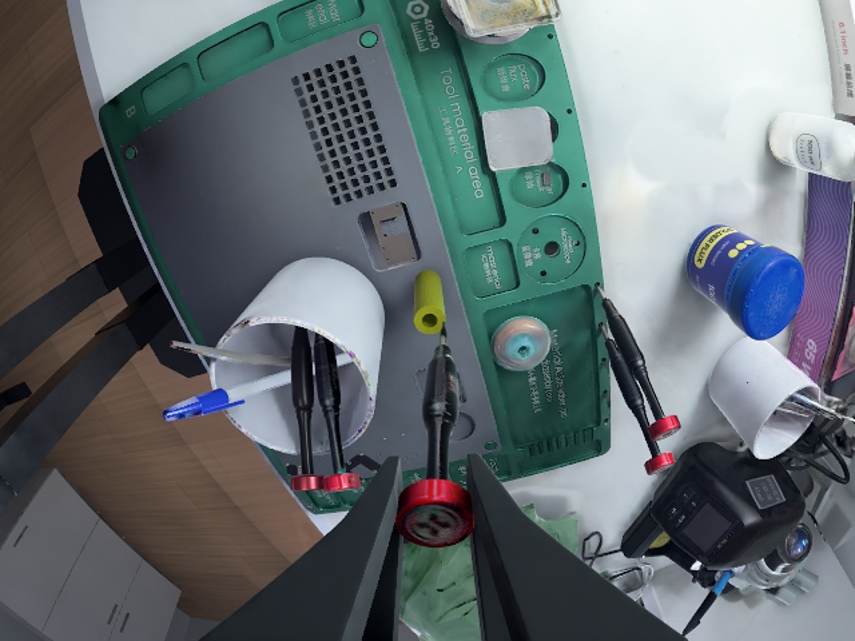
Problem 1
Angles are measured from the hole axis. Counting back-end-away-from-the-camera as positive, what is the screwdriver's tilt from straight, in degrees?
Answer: -6 degrees

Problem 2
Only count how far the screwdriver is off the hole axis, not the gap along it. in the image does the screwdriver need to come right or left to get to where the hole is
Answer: left

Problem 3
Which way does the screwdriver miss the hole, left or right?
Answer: right

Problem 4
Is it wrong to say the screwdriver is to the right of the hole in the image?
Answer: No

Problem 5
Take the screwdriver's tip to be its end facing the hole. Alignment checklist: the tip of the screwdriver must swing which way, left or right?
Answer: left

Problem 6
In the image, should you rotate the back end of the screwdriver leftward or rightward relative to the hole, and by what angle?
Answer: Rightward, 4°

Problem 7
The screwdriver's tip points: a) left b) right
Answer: b
